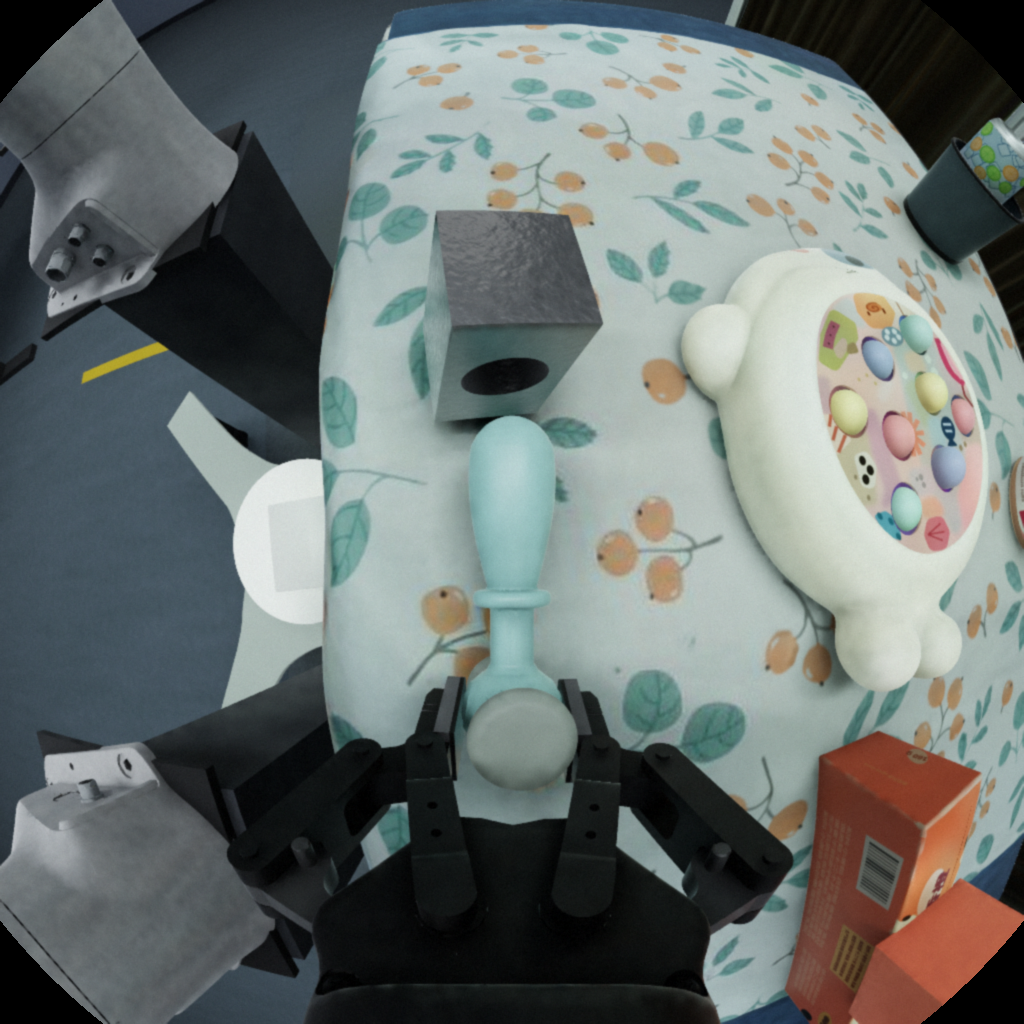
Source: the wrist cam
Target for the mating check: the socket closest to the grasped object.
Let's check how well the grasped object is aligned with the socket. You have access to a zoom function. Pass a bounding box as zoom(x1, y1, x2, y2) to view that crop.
zoom(300, 250, 720, 670)
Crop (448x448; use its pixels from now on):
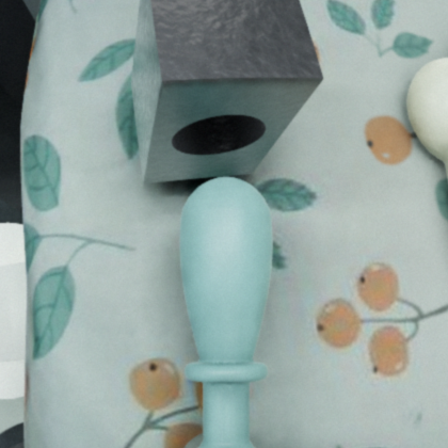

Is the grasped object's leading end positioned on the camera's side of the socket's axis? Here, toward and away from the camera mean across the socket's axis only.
no

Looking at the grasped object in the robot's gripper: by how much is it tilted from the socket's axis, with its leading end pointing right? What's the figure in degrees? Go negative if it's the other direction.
10
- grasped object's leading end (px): (226, 178)
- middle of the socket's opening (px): (218, 136)
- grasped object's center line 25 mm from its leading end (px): (226, 247)
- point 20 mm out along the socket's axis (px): (228, 189)
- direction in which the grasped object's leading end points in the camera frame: [0.01, -0.99, 0.13]
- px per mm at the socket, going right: 2.9
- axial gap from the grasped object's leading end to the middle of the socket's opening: 13 mm
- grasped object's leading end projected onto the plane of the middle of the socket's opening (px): (220, 145)
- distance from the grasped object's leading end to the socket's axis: 9 mm
